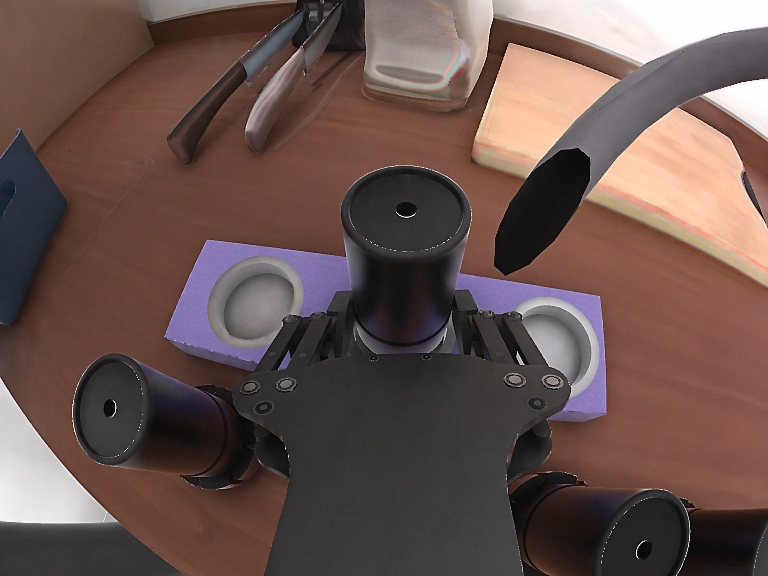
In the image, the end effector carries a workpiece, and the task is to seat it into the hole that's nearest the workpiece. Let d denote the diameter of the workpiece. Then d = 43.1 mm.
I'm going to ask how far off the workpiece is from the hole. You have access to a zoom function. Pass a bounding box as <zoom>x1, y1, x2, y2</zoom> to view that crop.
<zoom>270, 130, 550, 410</zoom>
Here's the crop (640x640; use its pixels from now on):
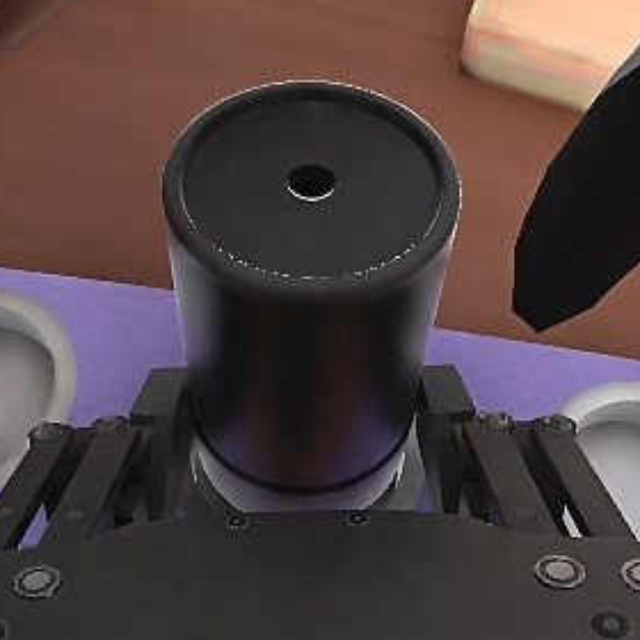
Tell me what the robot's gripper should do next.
Swing the workpiece's top 3.2 degrees closer to the camera, pivoting on its lower end. Then guide it straight in.
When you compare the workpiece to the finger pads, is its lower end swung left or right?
Left
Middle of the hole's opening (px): [297, 444]
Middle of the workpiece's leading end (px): [300, 431]
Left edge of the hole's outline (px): [189, 439]
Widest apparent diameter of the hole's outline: 214 px
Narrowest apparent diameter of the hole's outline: 197 px
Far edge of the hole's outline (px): [300, 350]
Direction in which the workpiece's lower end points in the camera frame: [0.02, 0.52, 0.85]
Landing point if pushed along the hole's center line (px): [300, 444]
